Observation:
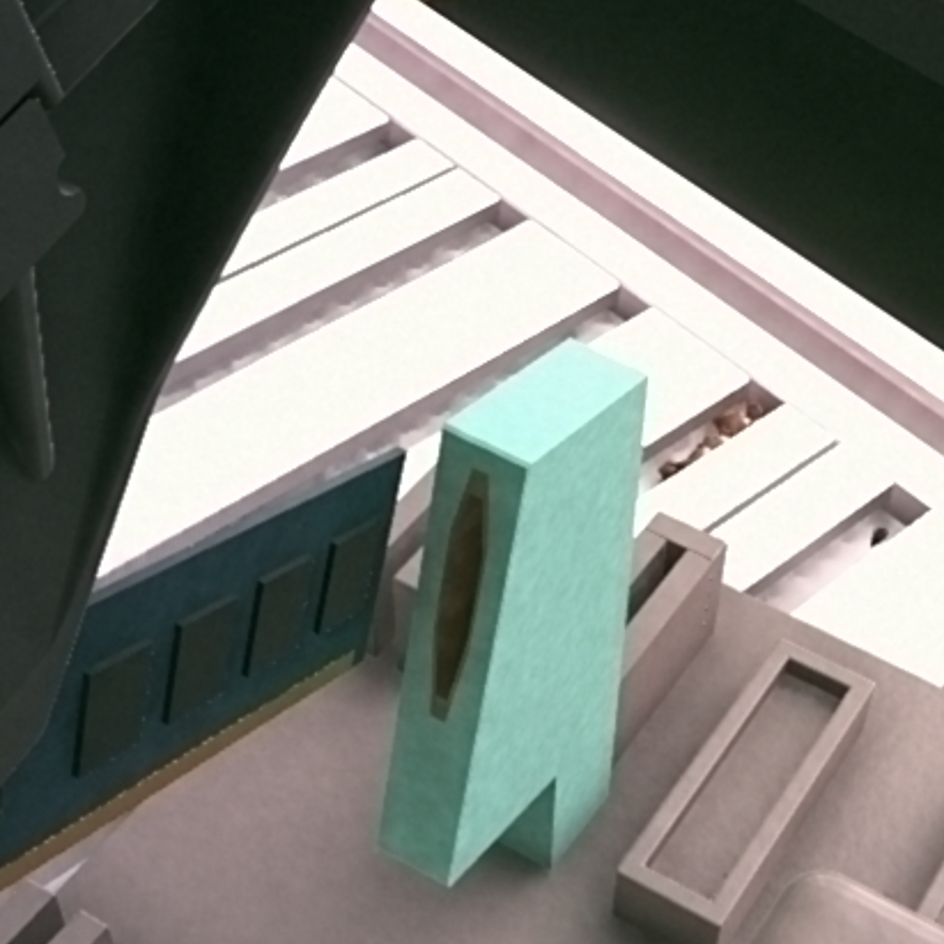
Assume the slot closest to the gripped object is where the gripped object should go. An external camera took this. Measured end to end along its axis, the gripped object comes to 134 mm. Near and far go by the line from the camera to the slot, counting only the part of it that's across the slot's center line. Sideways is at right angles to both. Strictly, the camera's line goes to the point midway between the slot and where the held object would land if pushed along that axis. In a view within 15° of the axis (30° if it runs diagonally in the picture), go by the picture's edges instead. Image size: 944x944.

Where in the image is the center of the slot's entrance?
x=458, y=601

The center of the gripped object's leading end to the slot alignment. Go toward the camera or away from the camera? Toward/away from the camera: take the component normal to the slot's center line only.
Toward

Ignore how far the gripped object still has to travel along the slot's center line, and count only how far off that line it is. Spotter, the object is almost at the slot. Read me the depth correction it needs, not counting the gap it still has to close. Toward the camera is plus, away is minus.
+3 mm

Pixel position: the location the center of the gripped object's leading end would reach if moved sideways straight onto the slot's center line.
x=447, y=610

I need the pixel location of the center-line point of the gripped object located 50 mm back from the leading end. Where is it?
x=86, y=725

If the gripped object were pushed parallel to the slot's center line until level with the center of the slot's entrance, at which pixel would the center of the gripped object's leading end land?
x=392, y=548

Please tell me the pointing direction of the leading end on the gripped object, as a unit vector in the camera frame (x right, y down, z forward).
[0.45, -0.36, 0.82]

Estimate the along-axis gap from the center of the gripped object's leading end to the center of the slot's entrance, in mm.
2 mm

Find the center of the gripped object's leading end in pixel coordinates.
x=380, y=556

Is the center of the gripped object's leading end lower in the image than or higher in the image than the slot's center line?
Higher

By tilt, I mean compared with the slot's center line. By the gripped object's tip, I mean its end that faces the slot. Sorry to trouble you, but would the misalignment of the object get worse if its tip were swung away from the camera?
Yes

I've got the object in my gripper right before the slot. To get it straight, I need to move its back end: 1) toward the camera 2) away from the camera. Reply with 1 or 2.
2
